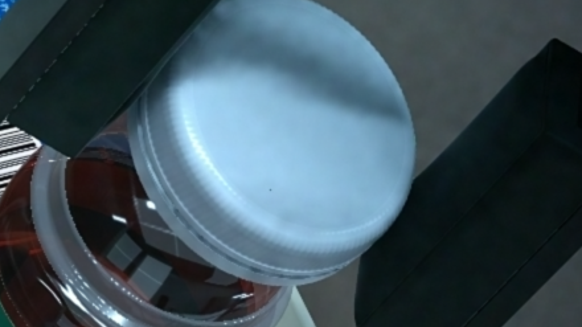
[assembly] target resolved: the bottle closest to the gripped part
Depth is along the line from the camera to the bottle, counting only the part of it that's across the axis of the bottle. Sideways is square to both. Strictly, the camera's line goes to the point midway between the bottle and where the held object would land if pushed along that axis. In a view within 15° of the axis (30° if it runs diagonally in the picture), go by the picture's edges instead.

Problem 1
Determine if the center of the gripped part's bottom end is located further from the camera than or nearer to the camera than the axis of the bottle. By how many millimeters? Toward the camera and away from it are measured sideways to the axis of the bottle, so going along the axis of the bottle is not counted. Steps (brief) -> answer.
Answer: Bottom at (255, 150), bottle at (210, 174)
Gap along the axis ≈ 7.1 mm
Pushed straight on, it lands at (232, 178)
Its miss has a component of 11.2 px further from the camera
Scale that way ≈ 5.13 px/mm
Offset = 11.2 / 5.13 = 2.2 mm
Answer: Further, 2.2 mm

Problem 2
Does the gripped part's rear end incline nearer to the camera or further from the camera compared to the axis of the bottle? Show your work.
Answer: If it were straight, the gripped part would be seen about 46° from end-on
It's seen about 39° from end-on
Its rear end leans 46 - 39 = 7° nearer to the camera, so its bottom points further from the camera
Answer: Nearer

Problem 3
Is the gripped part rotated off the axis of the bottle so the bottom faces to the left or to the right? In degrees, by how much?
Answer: Left, 7°
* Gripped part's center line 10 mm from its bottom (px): (292, 121)
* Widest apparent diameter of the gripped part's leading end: 292 px
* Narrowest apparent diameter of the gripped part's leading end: 227 px
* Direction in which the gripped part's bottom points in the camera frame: [-0.48, 0.38, 0.79]
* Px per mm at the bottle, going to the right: 7.3
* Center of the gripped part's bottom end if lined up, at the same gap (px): (234, 146)
